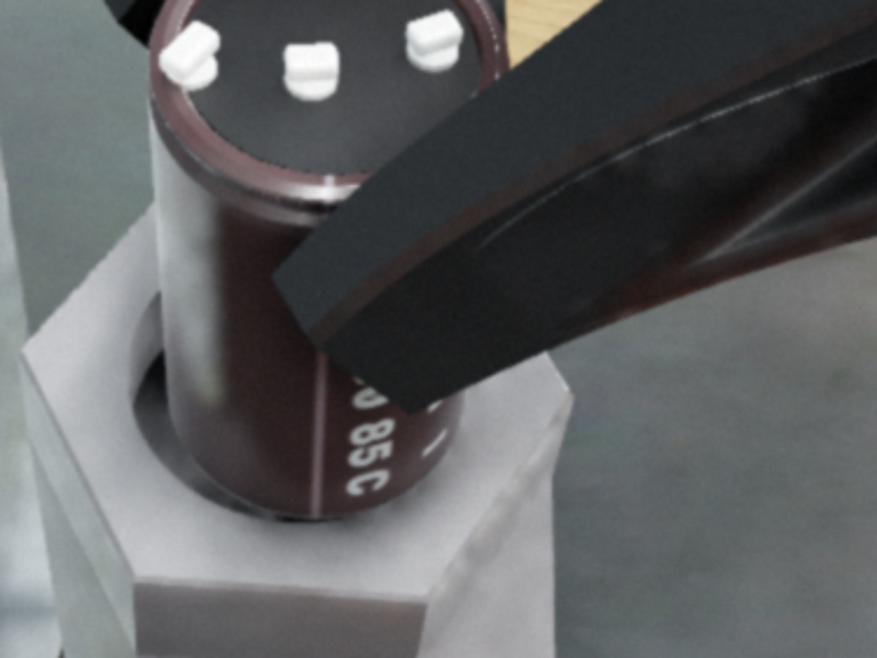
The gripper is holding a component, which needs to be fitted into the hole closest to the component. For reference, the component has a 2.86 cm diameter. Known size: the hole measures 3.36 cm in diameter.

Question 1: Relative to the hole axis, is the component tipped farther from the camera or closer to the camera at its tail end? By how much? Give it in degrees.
1.1° farther
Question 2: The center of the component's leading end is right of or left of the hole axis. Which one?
Right
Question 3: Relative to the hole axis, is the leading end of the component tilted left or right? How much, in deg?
1.4° right
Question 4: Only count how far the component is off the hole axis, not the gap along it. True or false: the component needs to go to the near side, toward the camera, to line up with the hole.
False
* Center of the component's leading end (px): [316, 396]
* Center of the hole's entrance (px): [298, 372]
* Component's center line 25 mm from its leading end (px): [322, 243]
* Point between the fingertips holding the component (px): [247, 191]
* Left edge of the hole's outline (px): [127, 358]
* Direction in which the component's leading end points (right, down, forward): [-0.08, 0.54, 0.84]
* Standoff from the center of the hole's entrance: 0.0018 m
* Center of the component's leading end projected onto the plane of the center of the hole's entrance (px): [315, 406]
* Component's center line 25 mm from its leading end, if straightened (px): [329, 248]
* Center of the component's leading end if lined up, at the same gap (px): [299, 362]
